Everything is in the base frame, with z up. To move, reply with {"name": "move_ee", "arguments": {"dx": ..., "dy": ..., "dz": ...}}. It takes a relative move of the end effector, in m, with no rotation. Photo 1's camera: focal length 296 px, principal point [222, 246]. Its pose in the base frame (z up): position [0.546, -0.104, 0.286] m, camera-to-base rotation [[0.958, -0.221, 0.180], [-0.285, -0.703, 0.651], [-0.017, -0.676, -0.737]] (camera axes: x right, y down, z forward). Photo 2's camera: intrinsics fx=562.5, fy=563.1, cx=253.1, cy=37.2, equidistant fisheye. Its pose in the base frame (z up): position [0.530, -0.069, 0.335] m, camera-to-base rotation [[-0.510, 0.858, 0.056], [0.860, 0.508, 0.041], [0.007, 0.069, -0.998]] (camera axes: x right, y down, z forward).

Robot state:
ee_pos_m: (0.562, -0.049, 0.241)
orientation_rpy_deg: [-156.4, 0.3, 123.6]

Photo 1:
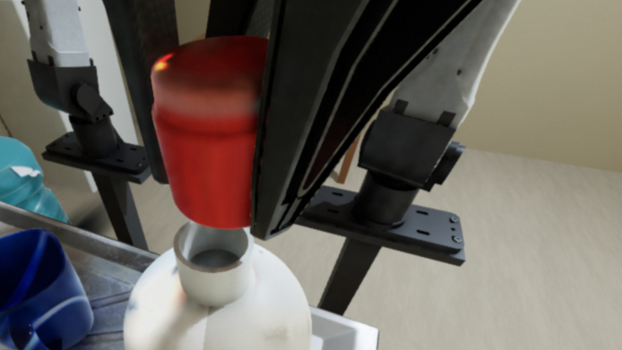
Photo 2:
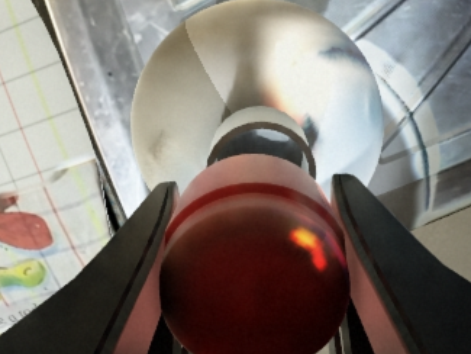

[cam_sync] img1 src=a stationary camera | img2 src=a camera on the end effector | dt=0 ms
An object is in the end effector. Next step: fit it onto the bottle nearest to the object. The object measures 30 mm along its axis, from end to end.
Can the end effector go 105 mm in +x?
{"name": "move_ee", "arguments": {"dx": 0.105, "dy": 0.000, "dz": 0.000}}
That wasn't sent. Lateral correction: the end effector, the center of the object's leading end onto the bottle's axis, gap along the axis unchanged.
{"name": "move_ee", "arguments": {"dx": -0.005, "dy": -0.001, "dz": 0.000}}
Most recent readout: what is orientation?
[-156.4, 0.3, 123.6]
